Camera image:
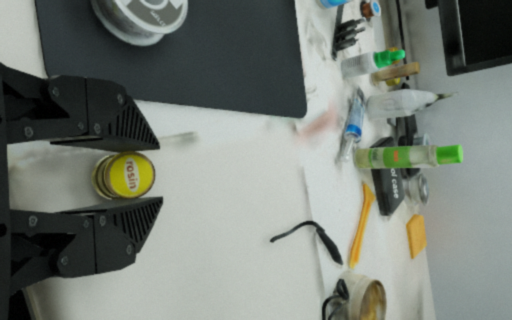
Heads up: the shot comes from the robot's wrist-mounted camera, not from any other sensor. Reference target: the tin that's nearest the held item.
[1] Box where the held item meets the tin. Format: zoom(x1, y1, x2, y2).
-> zoom(70, 110, 170, 210)
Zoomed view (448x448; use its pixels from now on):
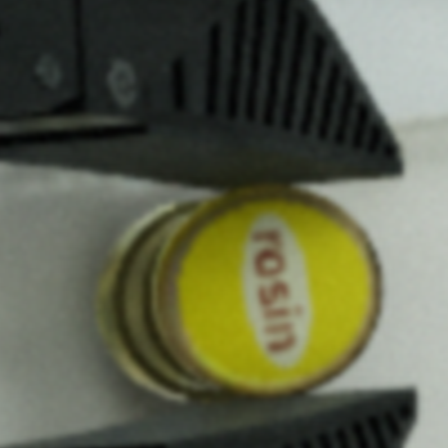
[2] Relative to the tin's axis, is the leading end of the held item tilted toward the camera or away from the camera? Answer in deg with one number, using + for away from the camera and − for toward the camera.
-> 16
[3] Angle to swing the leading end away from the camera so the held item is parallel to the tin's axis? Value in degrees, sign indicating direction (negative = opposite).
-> -16
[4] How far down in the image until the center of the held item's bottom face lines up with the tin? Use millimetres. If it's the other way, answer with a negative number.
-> 0.6
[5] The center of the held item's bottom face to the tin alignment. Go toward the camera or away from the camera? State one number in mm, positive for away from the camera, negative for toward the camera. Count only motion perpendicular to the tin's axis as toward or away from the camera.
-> -2.3
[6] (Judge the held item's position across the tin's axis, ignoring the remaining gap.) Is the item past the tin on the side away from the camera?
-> Yes
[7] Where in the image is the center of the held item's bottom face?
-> (266,292)
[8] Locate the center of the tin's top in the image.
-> (238,298)
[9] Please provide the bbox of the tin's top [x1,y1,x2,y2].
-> [141, 205, 325, 391]
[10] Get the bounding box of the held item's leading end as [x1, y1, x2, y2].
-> [151, 188, 373, 397]
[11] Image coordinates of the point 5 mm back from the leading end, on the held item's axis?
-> (272,291)
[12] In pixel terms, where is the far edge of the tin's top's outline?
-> (326,291)
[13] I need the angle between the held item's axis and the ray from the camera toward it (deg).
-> 8°
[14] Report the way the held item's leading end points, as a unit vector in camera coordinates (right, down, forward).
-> [-0.49, 0.07, 0.87]
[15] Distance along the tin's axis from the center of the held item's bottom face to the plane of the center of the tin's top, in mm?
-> 4.5 mm
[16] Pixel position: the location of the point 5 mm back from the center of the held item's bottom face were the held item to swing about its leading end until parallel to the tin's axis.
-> (281,291)
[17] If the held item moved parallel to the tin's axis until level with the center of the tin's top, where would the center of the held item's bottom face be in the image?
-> (253,293)
